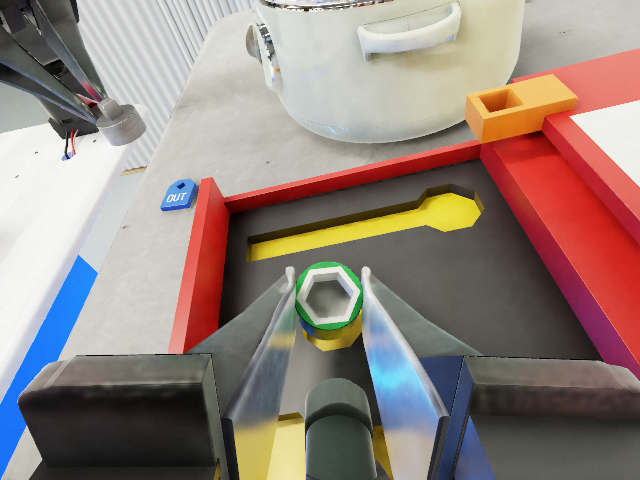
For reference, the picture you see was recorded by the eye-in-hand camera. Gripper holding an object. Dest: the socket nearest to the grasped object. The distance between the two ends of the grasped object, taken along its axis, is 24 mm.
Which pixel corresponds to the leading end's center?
(327, 310)

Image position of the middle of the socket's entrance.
(333, 319)

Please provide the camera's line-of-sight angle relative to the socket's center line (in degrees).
31

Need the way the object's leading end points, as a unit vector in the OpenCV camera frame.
[0.00, 0.37, 0.93]

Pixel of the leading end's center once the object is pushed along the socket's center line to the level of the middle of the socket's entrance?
(331, 320)

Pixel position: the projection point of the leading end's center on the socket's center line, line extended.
(328, 309)

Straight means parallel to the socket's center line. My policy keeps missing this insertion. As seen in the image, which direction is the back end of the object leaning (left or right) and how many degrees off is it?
Right, 5 degrees

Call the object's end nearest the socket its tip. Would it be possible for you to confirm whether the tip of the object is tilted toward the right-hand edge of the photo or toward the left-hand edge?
It is tilted toward the left-hand edge.

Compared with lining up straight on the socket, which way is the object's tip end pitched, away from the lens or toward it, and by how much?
Away from the lens, 22°

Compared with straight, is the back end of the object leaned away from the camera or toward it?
Toward the camera

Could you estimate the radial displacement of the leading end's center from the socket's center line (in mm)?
0.8
